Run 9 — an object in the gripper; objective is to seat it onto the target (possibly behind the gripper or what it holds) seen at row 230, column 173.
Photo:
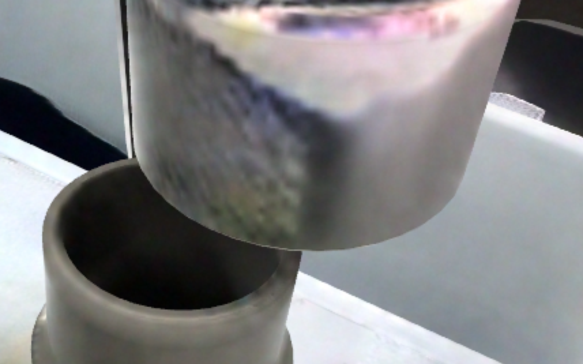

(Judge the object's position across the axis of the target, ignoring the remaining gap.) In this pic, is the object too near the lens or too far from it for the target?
Too far
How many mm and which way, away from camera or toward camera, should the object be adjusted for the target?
8 mm toward the camera.
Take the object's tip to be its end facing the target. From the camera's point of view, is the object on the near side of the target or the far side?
The far side.
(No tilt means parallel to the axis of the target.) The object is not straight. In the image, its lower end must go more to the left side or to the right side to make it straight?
left
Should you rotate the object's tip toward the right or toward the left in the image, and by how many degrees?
Toward the left, 4°
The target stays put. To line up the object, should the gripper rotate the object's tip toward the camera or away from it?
Rotate the tip 4° toward the camera.
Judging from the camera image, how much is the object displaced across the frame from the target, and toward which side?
22 mm toward the right
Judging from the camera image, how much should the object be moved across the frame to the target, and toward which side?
22 mm toward the left
